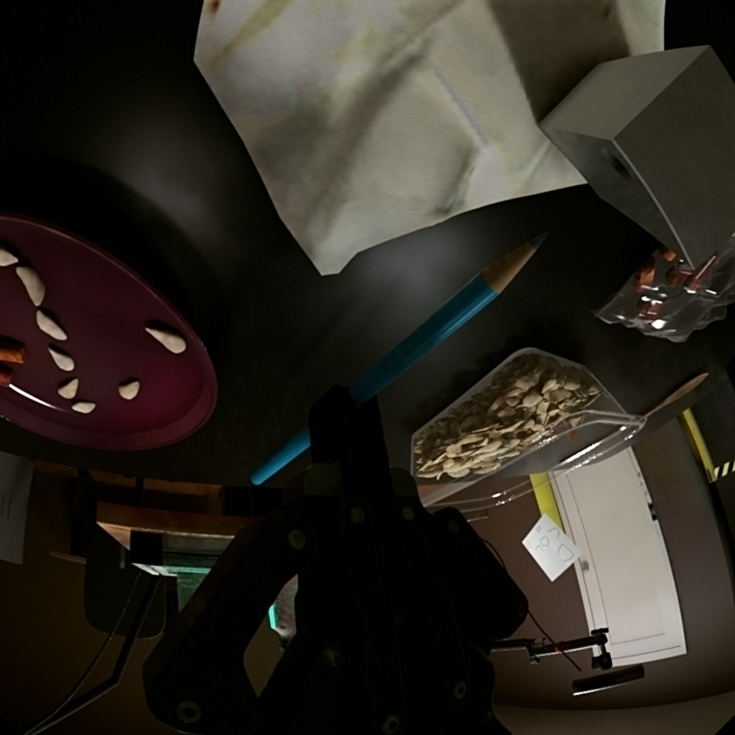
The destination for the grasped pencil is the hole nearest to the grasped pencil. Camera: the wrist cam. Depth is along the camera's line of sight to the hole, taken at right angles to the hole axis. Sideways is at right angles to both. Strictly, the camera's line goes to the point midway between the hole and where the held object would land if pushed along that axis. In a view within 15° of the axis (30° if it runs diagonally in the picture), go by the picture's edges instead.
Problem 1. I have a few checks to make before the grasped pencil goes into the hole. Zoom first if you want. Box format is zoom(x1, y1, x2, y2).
zoom(450, 120, 710, 380)
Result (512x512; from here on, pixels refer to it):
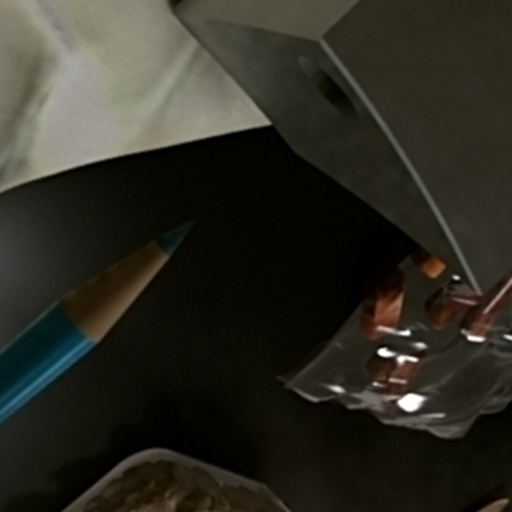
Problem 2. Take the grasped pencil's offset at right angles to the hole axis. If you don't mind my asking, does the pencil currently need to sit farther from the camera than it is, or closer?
closer
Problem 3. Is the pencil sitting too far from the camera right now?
Yes
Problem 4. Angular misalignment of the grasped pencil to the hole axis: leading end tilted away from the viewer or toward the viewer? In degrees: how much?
Away, 0.8 degrees
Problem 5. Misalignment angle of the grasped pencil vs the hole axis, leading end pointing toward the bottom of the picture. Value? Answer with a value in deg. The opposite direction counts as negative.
+1.6
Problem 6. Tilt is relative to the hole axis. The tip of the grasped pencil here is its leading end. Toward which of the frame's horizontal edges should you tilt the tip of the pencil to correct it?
Toward the top edge
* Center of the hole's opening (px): [329, 89]
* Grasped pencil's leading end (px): [198, 217]
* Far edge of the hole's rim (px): [323, 95]
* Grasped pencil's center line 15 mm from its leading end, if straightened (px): [111, 297]
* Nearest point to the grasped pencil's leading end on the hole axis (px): [196, 214]
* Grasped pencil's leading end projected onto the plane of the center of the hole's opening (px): [329, 94]
